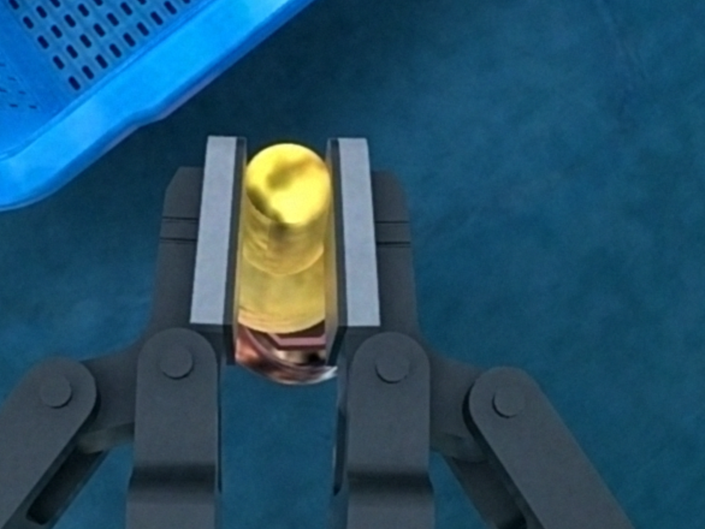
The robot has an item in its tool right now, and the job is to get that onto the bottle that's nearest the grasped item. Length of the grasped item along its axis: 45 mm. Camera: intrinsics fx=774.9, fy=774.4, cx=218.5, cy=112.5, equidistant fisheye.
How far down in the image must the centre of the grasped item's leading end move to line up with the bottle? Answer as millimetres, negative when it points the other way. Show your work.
Leading end at (278, 259), bottle at (301, 293)
Gap along the axis ≈ 5.7 mm
Pushed straight on, it lands at (278, 259)
Its miss has a component of 34.3 px up in the image
Scale that way ≈ 4.19 px/mm
Offset = 34.3 / 4.19 = 8.2 mm
Final answer: 8.2
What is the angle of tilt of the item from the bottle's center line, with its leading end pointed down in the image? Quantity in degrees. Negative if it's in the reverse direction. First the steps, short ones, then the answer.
Leading end at (278, 259)
30 mm back along its center line: (284, 213)
If it were straight, that would be at (279, 260)
The difference has a component of 47.2 px up in the image
At about 5.16 px/mm, that's 47.2 / 5.16 = 9.1 mm
Its back end leans asin(9.1 / 30) = 18° that way, so its leading end points down in the image
Final answer: 18
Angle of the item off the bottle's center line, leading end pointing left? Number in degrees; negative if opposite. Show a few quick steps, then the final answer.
Leading end at (278, 259)
30 mm back along its center line: (284, 213)
If it were straight, that would be at (279, 260)
The difference has a component of 5.4 px right
At about 5.18 px/mm, that's 5.4 / 5.18 = 1.0 mm
Its back end leans asin(1.0 / 30) = 2° that way, so its leading end points left
Final answer: 2
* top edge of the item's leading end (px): (277, 189)
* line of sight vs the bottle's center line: 3°
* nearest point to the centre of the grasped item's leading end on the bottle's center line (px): (302, 294)
